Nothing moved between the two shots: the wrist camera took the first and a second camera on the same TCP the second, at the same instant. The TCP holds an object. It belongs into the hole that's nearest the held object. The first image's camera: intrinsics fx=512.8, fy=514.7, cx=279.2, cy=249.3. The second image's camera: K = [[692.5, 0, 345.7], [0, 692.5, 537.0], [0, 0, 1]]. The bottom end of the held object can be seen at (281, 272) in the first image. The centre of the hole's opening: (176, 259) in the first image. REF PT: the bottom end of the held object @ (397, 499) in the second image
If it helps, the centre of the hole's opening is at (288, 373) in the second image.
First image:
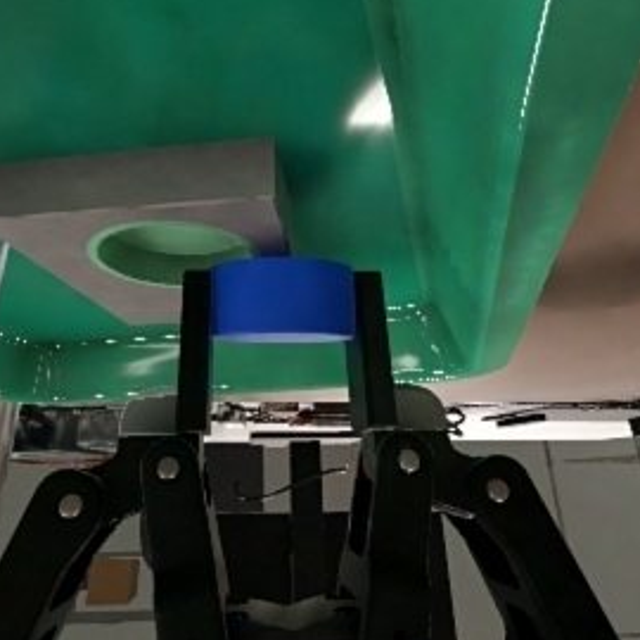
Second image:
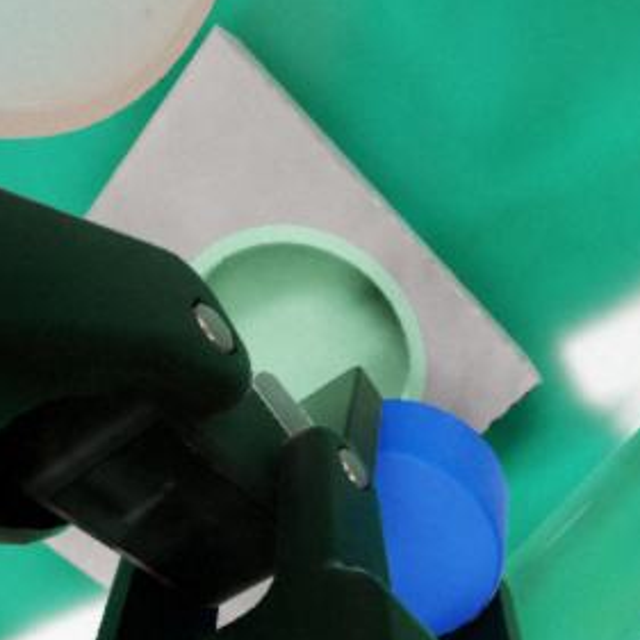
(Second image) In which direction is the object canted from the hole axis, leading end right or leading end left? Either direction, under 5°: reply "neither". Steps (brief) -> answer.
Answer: Leading end at (397, 499)
10 mm back along its center line: (388, 531)
If it were straight, that would be at (397, 526)
The difference has a component of 7.5 px left
At about 6.08 px/mm, that's 7.5 / 6.08 = 1.2 mm
Its rear end leans asin(1.2 / 10) = 7° that way, so its leading end points right
Final answer: Right

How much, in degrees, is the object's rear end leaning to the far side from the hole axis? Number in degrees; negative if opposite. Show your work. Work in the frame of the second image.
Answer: If it were straight, the object would be seen about 26° from end-on
It's seen about 33° from end-on
Its rear end leans 33 - 26 = 7° to the far side, so its leading end points to the near side
Final answer: +7

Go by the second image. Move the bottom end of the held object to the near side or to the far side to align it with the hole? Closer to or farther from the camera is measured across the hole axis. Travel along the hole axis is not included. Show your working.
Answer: The second image: leading end at (397, 499), hole at (288, 373)
The first image: leading end at (281, 272), hole at (176, 259)
Let g be the gap along the axis, d the offset away from the second image's camera, and s the offset to the right in the second image
s ≈ 23.1 mm
In the second image it looks 9.8 mm out along the axis: 0.31 g + 0.9 d - 0.29 s = 9.8
In the first image it looks 1.6 mm out along the axis: 0.92 g + 0.23 d - 0.3 s = 1.6
Solving: g = 5.1 mm, d = 16.6 mm
Final answer: Near side
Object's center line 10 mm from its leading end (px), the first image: (281, 311)
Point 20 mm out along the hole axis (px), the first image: (171, 332)
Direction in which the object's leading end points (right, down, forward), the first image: [0.00, -0.97, 0.23]
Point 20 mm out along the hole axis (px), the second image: (268, 412)
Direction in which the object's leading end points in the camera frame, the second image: [0.22, -0.56, 0.80]
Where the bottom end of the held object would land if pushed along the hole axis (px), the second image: (398, 487)
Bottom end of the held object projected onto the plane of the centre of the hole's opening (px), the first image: (280, 255)
